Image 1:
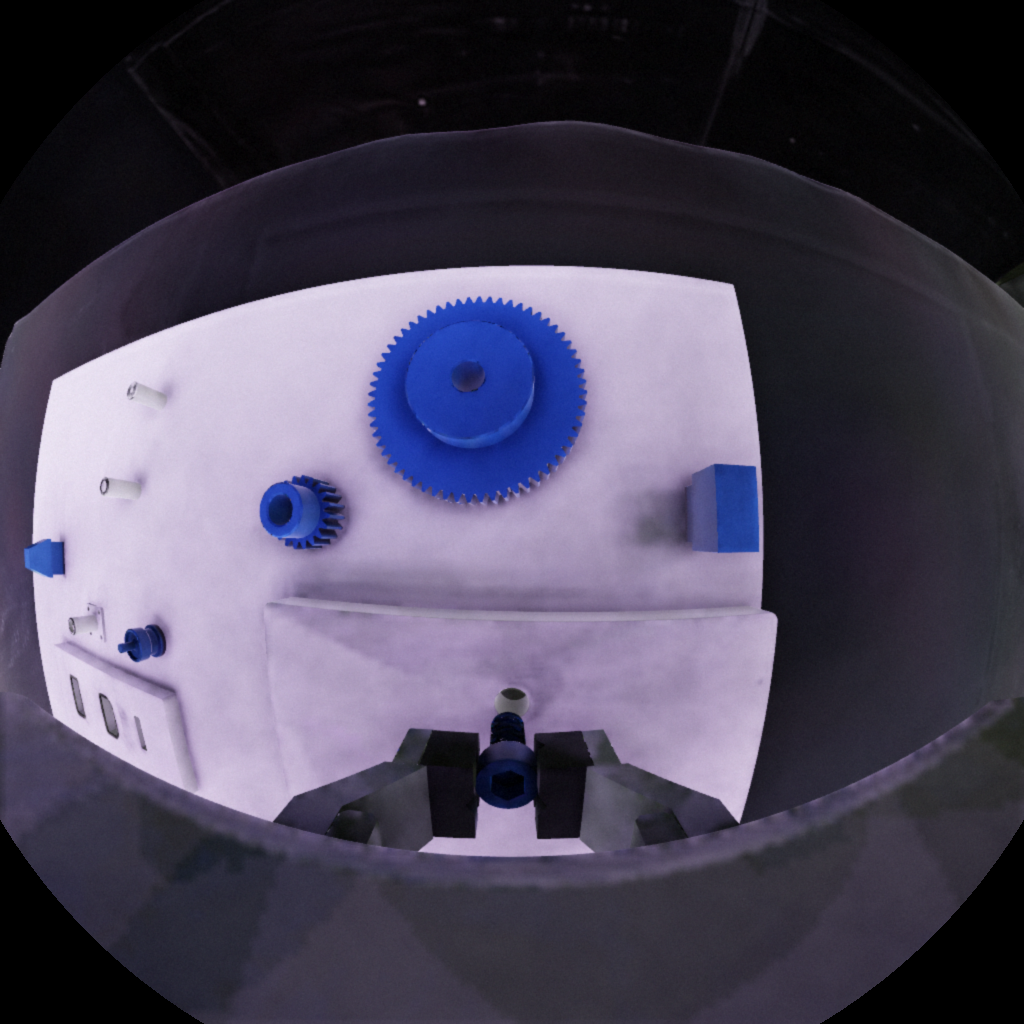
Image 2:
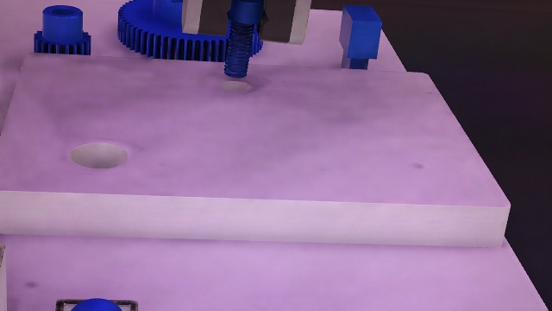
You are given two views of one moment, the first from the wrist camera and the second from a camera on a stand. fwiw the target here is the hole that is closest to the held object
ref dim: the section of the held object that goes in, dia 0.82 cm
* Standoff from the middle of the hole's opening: 6.1 mm

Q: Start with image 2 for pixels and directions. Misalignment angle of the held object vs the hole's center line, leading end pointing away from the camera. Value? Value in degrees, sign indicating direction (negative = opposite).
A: 1

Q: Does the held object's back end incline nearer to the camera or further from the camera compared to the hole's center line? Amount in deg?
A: 1° nearer
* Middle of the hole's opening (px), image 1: [511, 703]

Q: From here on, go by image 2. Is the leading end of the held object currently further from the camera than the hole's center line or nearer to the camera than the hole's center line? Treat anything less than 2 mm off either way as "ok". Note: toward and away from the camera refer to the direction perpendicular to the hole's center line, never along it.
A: Nearer

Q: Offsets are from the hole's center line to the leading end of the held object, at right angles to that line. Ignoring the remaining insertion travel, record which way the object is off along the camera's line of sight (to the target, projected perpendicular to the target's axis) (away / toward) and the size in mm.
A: Toward, 3.6 mm

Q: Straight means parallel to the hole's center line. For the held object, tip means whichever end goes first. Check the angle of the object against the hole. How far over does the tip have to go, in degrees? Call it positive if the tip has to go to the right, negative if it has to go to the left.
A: +3°
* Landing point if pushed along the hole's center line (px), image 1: [508, 715]
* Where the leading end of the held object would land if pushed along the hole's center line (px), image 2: [233, 89]
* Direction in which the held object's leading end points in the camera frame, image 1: [0.00, 0.05, 1.00]
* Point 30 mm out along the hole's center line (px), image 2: [242, 4]
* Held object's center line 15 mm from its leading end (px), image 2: [241, 32]
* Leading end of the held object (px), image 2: [235, 73]
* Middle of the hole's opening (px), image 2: [235, 86]
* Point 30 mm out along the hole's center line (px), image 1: [504, 760]
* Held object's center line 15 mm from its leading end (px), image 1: [507, 754]
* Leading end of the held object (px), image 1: [507, 725]
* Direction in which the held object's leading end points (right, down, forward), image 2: [-0.15, 0.88, 0.44]
